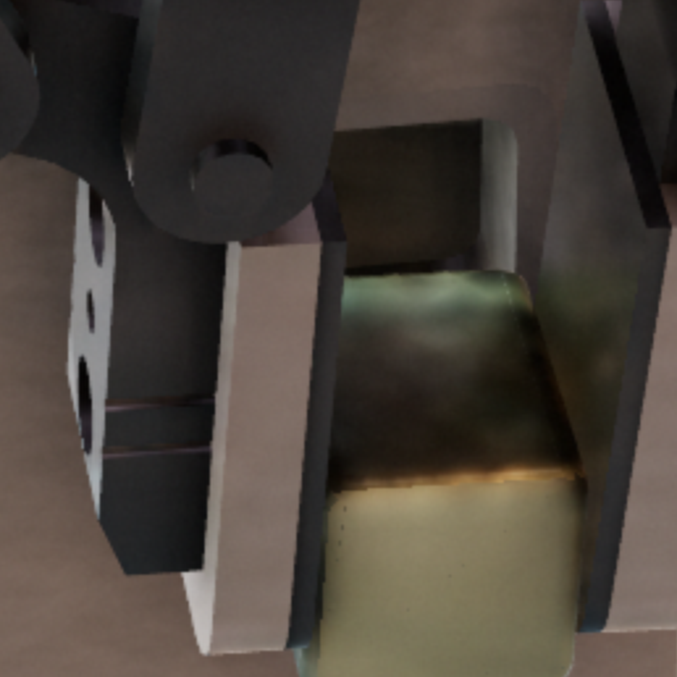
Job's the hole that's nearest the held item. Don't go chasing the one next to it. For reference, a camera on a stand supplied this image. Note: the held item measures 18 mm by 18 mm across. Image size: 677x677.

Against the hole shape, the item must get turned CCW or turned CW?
CCW
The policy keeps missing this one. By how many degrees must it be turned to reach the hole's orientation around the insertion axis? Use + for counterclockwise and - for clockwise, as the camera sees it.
3°
